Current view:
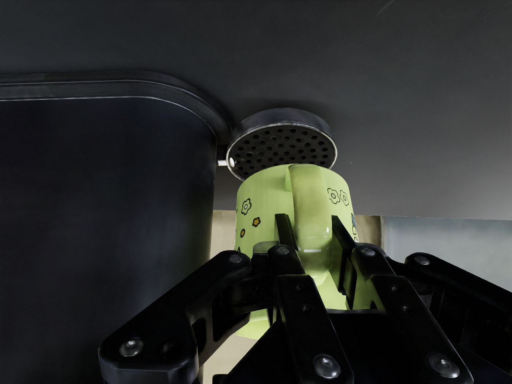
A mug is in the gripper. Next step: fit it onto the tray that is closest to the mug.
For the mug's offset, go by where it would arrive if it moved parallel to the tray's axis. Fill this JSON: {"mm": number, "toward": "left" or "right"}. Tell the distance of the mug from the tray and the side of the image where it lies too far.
{"mm": 10.5, "toward": "right"}

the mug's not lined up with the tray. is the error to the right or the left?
to the right

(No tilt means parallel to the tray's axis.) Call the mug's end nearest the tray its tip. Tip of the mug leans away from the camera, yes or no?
Yes

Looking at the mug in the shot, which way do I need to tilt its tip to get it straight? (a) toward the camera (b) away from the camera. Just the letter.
a
